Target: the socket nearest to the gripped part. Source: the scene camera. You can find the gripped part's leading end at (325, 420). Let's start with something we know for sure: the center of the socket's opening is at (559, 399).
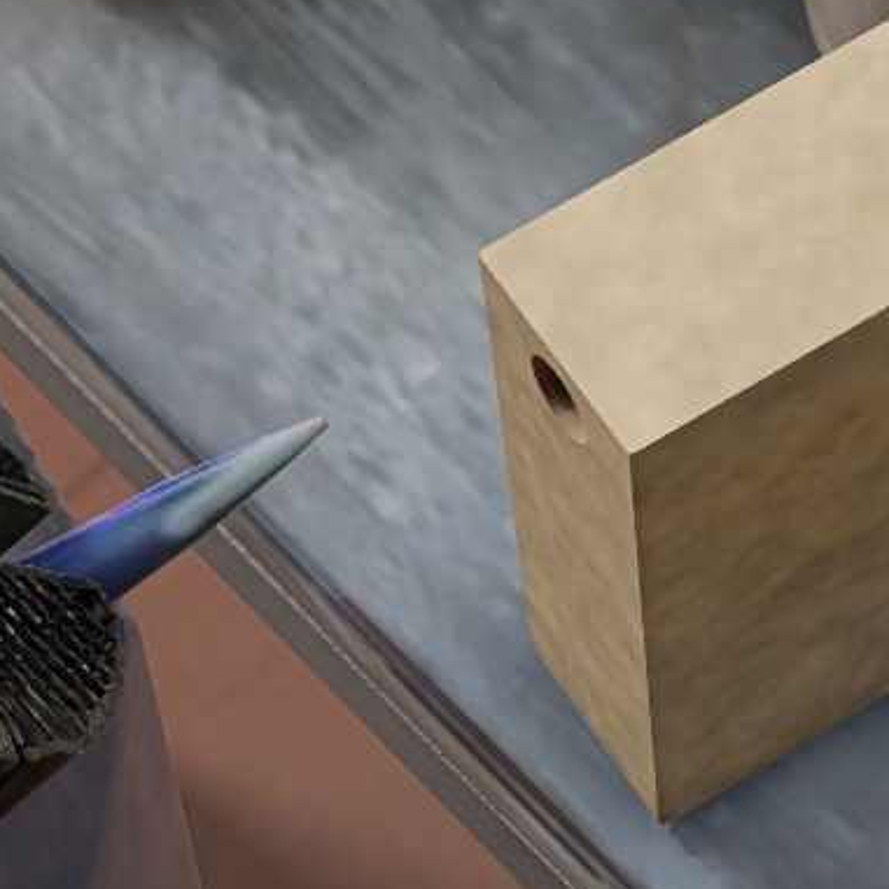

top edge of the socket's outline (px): (533, 354)
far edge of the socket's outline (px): (548, 404)
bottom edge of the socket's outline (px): (584, 444)
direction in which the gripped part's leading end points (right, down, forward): [0.85, -0.53, 0.06]
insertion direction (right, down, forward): [0.86, -0.48, 0.15]
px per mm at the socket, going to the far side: 2.3
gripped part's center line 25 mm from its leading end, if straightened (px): (110, 542)
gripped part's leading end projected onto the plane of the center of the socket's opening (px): (506, 317)
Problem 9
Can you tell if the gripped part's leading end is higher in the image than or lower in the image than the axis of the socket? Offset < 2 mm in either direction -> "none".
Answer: higher
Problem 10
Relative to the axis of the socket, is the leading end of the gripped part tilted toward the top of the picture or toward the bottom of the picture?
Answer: up
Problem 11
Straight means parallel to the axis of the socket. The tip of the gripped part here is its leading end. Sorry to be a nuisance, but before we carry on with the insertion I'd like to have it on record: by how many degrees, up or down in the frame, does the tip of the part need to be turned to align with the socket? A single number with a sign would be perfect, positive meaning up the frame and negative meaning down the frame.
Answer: -2°
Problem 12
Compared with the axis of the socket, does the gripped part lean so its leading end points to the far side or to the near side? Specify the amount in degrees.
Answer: near side, 5 degrees
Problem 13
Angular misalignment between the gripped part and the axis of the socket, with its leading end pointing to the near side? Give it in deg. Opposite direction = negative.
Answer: 5
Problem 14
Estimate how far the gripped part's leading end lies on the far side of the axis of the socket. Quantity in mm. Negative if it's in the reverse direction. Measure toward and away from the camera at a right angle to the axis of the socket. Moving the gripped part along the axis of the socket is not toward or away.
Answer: 2.2
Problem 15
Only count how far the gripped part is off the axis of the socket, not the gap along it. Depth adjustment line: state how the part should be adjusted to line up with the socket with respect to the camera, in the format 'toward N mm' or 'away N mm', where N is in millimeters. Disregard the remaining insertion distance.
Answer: toward 2.2 mm
